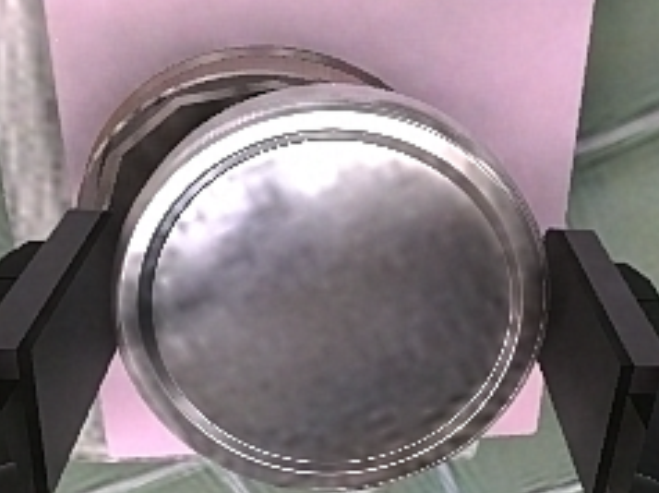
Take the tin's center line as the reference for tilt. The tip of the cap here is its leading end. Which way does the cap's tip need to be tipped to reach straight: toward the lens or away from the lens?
Toward the lens, by 9°.
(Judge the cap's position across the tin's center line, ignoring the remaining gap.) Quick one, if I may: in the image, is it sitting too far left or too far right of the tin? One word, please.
right
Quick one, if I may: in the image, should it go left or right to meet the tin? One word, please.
left
